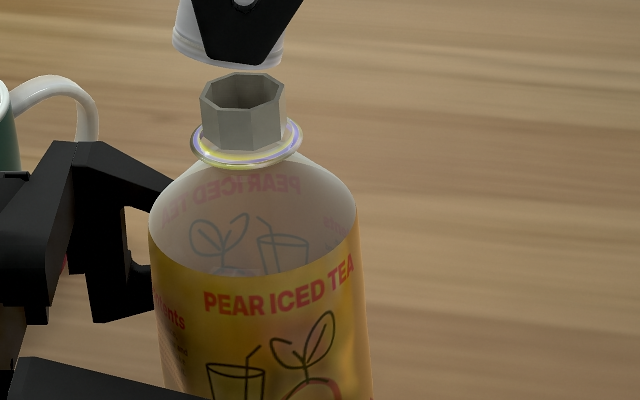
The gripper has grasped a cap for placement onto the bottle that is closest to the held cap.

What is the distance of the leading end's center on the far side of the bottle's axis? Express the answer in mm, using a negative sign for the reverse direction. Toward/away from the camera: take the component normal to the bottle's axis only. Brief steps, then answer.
Leading end at x=226, y=50, bottle at x=242, y=91
Gap along the axis ≈ 13.1 mm
Pushed straight on, it lands at x=230, y=92
Its miss has a component of 0.6 px nearer to the camera
Scale that way ≈ 1.71 px/mm
Offset = 0.6 / 1.71 = 0.4 mm
Final answer: -0.4
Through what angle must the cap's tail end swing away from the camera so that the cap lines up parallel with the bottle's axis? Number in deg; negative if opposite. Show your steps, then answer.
If it were straight, the cap would be seen about 64° from end-on
It's seen about 72° from end-on
Its tail end leans 72 - 64 = 8° further from the camera, so its leading end points nearer to the camera
Final answer: -8
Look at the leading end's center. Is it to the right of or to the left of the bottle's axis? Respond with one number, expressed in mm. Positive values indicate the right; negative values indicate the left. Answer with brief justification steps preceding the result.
Leading end at x=226, y=50, bottle at x=242, y=91
Gap along the axis ≈ 13.1 mm
Pushed straight on, it lands at x=230, y=92
Its miss has a component of 11.5 px to the left
Scale that way ≈ 3.62 px/mm
Offset = 11.5 / 3.62 = 3.2 mm
Final answer: -3.2
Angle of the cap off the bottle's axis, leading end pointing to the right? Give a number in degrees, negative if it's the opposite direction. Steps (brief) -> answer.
Leading end at x=226, y=50
10 mm back along its center line: x=232, y=14
If it were straight, that would be at x=223, y=16
The difference has a component of 9.2 px to the right
At about 3.76 px/mm, that's 9.2 / 3.76 = 2.4 mm
Its tail end leans asin(2.4 / 10) = 14° that way, so its leading end points to the left
Final answer: -14
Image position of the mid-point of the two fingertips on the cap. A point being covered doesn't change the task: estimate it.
x=234, y=44
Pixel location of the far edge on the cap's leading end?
x=223, y=32
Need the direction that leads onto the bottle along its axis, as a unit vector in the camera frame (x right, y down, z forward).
[0.04, 0.83, 0.55]
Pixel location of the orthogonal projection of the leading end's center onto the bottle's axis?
x=238, y=48
